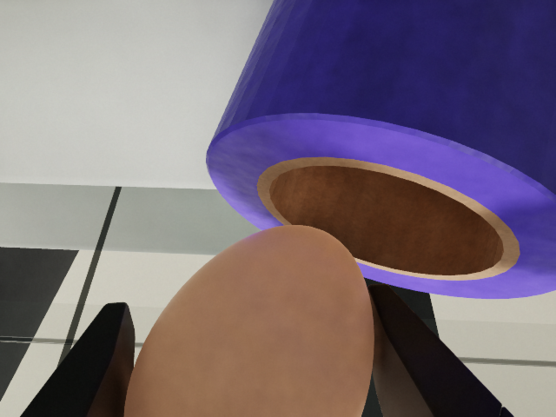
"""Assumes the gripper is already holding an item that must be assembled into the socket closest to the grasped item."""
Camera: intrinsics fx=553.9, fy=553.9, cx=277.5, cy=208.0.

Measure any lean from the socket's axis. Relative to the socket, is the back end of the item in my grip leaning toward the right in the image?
No

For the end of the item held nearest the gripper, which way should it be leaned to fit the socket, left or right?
right

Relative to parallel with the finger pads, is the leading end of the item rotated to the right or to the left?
right

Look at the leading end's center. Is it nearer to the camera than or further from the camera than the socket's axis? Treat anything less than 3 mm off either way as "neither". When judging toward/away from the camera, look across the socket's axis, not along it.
neither

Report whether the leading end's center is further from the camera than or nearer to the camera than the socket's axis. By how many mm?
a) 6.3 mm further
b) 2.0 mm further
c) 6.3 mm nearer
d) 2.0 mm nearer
b

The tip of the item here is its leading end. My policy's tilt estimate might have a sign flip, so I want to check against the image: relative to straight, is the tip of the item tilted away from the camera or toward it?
The tip is tilted toward the camera.

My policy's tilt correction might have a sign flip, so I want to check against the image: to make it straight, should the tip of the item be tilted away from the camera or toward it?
The tip should be tilted away from the camera.

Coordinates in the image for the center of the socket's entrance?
[379, 227]

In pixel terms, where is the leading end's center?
[325, 233]

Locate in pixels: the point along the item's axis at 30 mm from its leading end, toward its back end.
[255, 369]

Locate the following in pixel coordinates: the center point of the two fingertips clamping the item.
[243, 310]

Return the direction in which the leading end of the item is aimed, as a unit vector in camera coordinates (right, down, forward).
[0.46, -0.87, 0.17]

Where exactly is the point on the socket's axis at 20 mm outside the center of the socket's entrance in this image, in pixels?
[350, 323]

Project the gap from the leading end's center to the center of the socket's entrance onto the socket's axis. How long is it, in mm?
3.8 mm

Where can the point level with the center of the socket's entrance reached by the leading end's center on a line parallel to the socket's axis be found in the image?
[331, 216]
